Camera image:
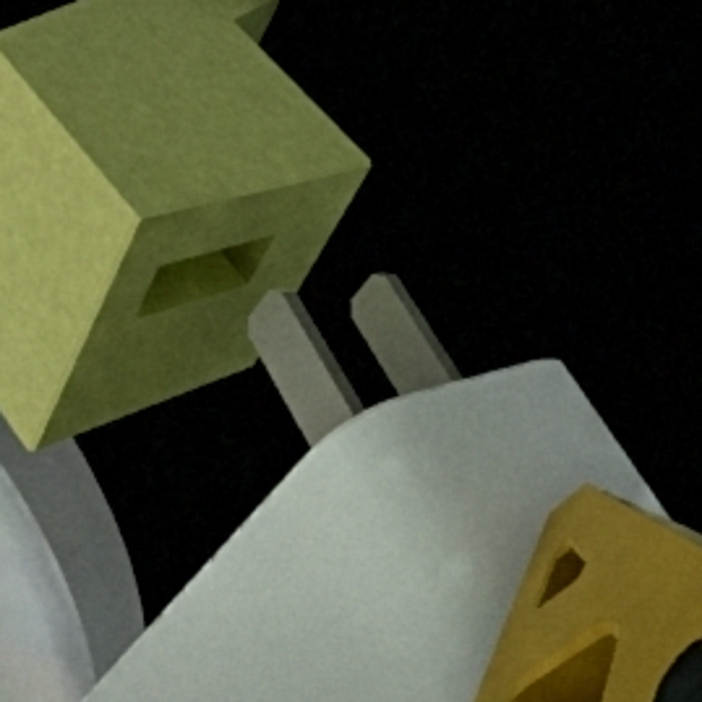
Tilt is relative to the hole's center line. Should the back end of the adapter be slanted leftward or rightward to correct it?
It should be slanted rightward.
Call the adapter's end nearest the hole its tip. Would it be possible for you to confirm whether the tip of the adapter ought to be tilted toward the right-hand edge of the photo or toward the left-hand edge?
It ought to be tilted toward the left-hand edge.
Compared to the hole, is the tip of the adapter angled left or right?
Right.
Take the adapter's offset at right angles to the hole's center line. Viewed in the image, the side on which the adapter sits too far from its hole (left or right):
Right
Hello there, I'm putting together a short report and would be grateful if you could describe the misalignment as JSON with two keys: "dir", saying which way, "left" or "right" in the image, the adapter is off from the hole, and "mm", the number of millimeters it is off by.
{"dir": "right", "mm": 6.8}
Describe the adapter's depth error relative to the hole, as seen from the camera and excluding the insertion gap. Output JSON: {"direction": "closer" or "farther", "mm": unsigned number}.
{"direction": "closer", "mm": 3.4}
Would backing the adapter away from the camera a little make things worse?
No
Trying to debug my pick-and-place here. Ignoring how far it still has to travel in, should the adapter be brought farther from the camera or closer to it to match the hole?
Farther
